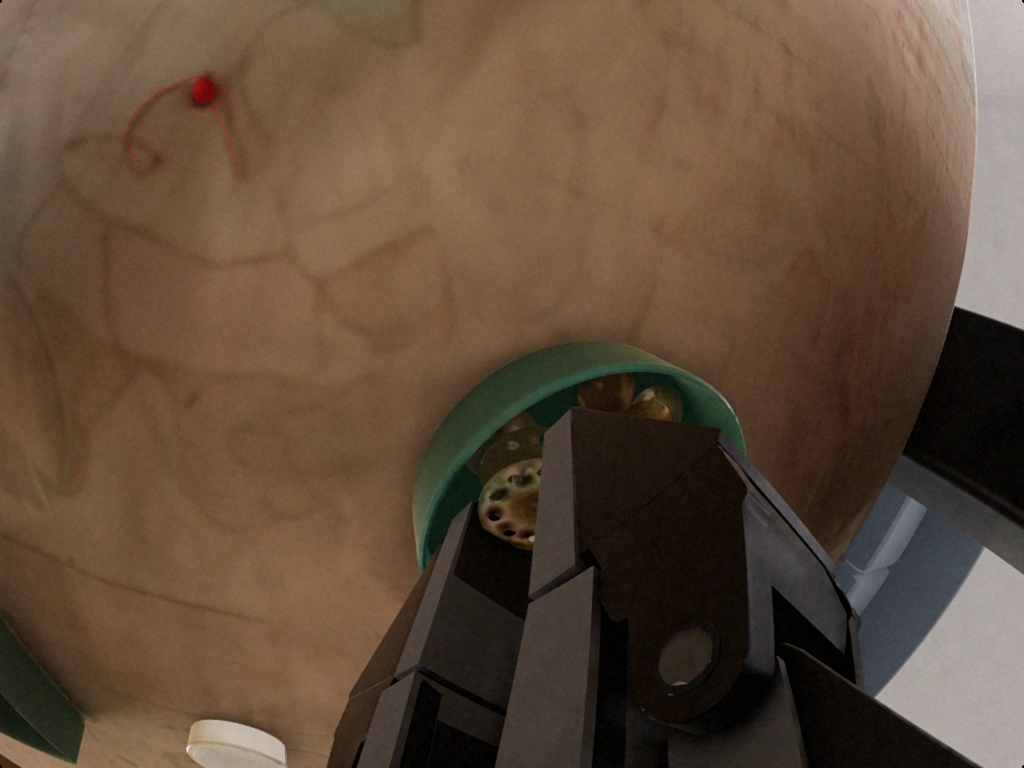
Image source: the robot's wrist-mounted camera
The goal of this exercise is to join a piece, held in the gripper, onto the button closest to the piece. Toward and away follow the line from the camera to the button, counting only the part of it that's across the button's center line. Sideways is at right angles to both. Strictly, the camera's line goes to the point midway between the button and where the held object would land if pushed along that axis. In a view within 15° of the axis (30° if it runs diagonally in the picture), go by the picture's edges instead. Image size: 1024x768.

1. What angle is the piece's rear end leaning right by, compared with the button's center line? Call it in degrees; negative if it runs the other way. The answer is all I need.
-16

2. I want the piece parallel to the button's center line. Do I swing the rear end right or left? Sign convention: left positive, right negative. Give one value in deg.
-16
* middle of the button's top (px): (502, 446)

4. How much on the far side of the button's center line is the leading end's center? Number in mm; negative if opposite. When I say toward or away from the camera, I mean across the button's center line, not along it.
-0.5
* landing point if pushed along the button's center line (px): (511, 438)
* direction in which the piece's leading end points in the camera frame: [-0.03, -0.44, 0.90]
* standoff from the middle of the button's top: 14.5 mm
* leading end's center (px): (534, 471)
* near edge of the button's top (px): (482, 415)
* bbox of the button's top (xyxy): [462, 408, 540, 480]
